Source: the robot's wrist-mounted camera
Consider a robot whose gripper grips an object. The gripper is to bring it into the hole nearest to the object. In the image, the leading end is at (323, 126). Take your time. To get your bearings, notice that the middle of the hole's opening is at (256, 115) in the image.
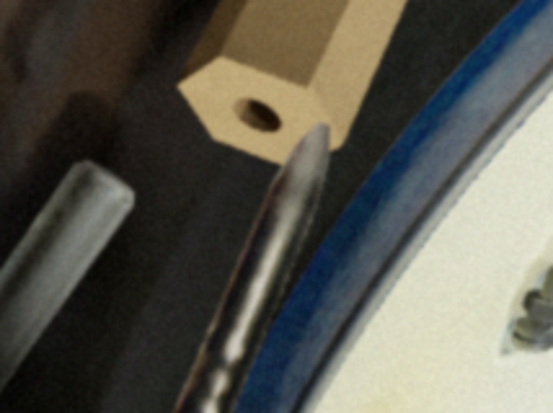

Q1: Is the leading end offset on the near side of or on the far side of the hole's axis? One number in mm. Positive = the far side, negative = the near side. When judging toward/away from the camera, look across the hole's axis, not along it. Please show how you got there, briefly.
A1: Leading end at (323, 126), hole at (256, 115)
Gap along the axis ≈ 3.9 mm
Pushed straight in, it lands at (339, 90)
Its miss has a component of 57.2 px to the near side
Scale that way ≈ 6.06 px/mm
Offset = 57.2 / 6.06 = 9.4 mm
Answer: -9.4
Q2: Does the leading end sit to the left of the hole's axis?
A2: No
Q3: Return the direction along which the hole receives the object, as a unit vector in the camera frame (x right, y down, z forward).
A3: [0.42, -0.83, 0.38]
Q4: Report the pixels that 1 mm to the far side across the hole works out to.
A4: 5.5
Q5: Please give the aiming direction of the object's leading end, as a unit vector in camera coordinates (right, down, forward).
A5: [0.40, -0.84, 0.37]
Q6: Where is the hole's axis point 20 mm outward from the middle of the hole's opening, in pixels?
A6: (168, 295)
